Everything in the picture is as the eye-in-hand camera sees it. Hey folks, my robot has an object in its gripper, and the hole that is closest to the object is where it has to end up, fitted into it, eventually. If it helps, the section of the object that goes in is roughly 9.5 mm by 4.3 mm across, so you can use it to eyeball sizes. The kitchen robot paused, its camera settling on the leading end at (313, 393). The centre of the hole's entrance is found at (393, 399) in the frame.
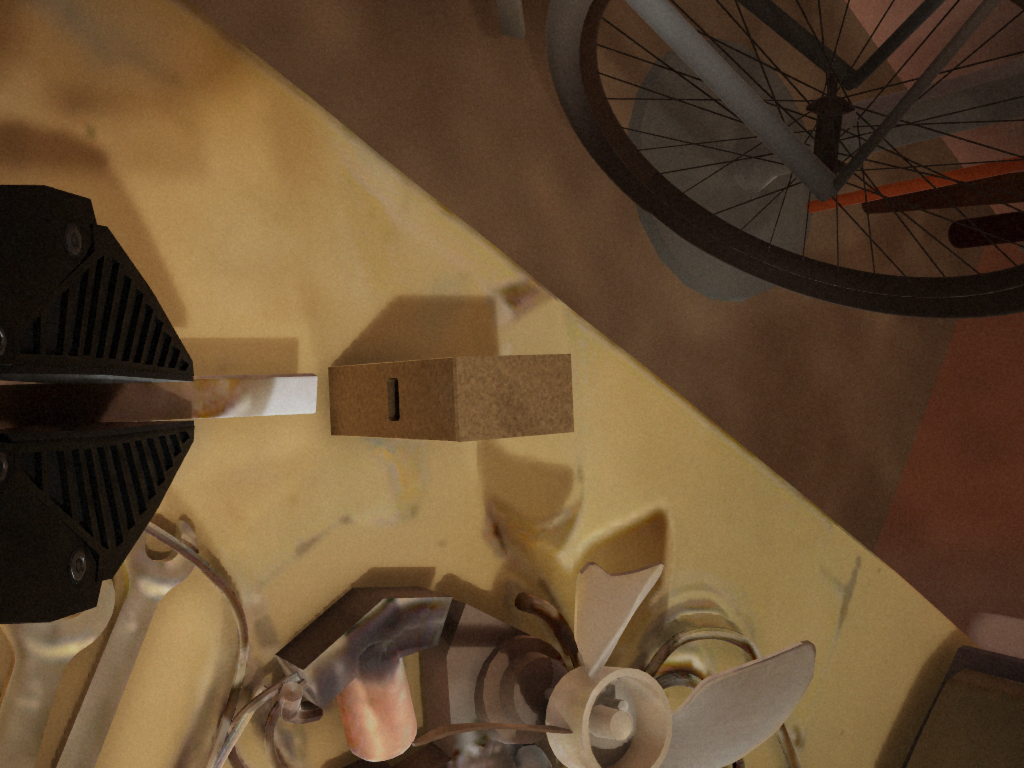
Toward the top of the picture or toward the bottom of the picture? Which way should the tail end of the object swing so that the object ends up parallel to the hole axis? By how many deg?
0 degrees
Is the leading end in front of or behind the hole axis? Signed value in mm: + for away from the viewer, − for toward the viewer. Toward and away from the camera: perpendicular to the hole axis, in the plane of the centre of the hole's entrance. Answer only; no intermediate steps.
+3
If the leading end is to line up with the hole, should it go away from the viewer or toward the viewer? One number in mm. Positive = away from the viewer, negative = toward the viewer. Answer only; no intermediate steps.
-3
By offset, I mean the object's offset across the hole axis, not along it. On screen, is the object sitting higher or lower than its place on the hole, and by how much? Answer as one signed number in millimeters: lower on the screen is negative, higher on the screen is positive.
+3 mm
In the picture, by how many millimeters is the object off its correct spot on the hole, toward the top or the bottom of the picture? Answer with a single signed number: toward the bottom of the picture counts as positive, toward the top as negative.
-3 mm
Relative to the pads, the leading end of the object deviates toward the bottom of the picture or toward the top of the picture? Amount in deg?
up, 1 degree
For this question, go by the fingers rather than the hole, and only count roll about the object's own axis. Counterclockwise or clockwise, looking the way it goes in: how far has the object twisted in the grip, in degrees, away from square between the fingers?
clockwise, 11 degrees
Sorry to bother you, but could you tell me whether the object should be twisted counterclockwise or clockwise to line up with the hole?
Counterclockwise
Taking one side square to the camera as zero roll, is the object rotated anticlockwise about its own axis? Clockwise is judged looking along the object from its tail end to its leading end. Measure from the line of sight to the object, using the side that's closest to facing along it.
no
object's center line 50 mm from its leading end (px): (91, 401)
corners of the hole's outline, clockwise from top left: (387, 378), (398, 377), (399, 421), (388, 420)
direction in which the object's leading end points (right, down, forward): [0.81, -0.03, 0.58]
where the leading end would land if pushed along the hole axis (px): (387, 389)
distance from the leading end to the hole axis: 4 mm
